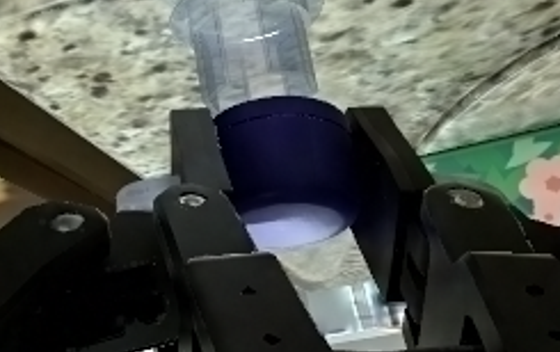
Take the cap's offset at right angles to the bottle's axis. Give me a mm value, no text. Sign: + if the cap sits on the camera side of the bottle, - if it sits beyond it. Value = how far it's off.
-2.7
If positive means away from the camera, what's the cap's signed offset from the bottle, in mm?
+2.7 mm
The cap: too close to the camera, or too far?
Too far
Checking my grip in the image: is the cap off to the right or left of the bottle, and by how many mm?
Right, 1.6 mm
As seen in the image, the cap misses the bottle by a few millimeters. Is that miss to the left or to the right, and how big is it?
To the right, 1.6 mm
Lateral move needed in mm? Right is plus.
-1.6 mm
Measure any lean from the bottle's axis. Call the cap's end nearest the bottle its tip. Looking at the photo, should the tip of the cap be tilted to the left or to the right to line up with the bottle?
To the left.
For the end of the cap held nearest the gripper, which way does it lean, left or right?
left
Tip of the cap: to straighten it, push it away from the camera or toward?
Toward
